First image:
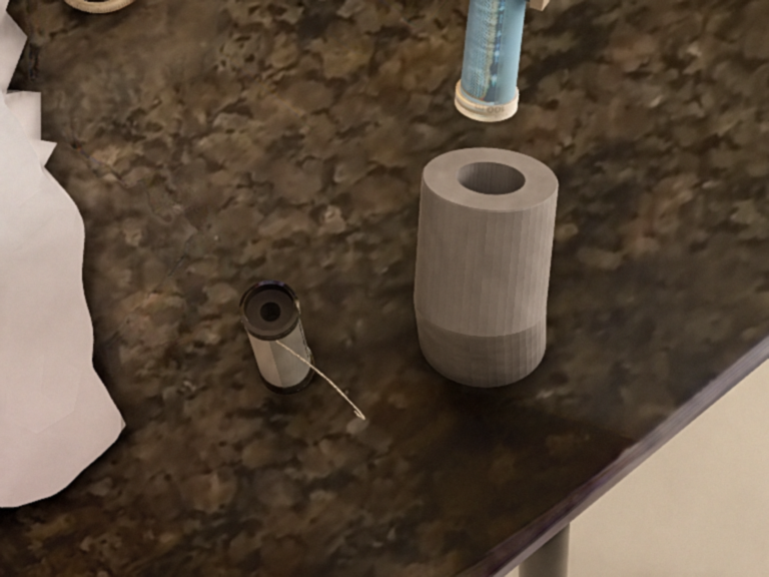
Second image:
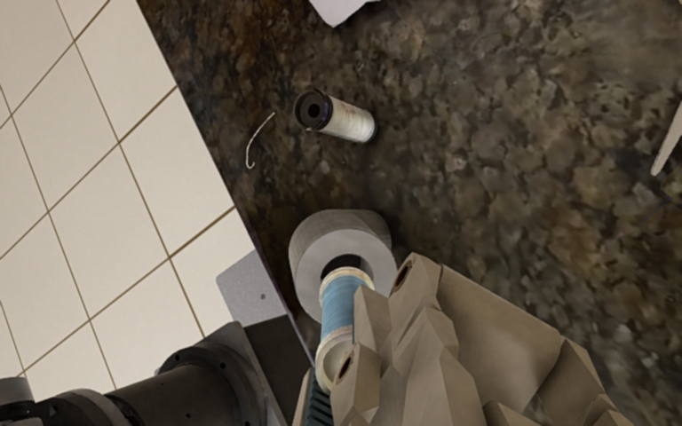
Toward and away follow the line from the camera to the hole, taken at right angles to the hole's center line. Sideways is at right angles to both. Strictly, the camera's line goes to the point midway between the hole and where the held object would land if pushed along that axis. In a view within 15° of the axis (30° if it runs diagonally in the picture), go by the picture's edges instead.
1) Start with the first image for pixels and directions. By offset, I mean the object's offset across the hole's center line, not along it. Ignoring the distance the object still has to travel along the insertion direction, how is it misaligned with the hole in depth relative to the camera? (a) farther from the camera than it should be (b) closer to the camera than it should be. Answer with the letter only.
b
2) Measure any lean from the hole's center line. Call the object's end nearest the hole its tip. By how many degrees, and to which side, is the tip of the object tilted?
2° to the left
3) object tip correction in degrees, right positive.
2
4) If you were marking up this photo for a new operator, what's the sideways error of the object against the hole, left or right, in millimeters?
Left, 3 mm
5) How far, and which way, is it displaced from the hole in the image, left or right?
3 mm left
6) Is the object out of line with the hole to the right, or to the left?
left
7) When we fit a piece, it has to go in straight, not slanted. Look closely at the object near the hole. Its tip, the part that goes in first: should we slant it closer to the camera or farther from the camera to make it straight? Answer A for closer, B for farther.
A
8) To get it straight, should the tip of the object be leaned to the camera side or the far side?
Lean it 8° to the camera side.
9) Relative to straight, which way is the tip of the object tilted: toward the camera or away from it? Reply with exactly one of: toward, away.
away
